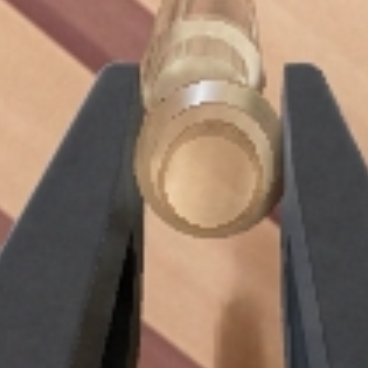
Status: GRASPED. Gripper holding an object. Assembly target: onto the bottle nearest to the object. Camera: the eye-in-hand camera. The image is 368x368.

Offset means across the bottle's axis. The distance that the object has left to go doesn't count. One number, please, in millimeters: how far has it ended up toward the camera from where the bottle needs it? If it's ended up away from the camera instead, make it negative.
-3.5 mm
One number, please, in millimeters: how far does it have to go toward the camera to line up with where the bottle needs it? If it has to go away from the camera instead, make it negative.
+3.5 mm
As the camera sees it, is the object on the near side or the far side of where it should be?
the far side
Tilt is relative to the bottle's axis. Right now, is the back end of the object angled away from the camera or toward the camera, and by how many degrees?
Toward the camera, 11 degrees
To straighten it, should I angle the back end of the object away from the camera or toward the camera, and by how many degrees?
Away from the camera, 11 degrees
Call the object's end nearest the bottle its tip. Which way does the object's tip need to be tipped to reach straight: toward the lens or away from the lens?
Toward the lens, by 11°.
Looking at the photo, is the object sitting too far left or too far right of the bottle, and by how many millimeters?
Too far right, 1.8 mm
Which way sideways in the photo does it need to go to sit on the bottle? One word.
left
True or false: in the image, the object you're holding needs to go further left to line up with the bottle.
True
